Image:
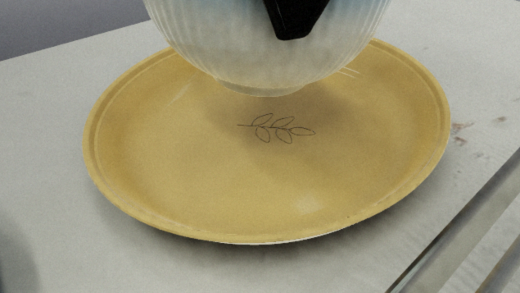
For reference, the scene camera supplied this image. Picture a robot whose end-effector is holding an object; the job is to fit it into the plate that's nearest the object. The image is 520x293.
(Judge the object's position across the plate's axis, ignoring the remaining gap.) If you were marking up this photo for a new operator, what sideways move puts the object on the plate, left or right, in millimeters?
Right, 4.1 mm
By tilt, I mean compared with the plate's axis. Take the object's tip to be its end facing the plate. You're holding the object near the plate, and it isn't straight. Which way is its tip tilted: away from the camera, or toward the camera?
toward
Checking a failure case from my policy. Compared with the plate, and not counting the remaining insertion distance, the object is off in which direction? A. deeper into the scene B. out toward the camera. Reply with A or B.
B
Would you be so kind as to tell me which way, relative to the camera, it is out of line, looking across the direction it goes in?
Toward the camera
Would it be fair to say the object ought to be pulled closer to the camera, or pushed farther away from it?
pushed
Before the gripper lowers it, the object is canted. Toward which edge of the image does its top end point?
Right
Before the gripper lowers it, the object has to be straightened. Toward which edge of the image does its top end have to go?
Left
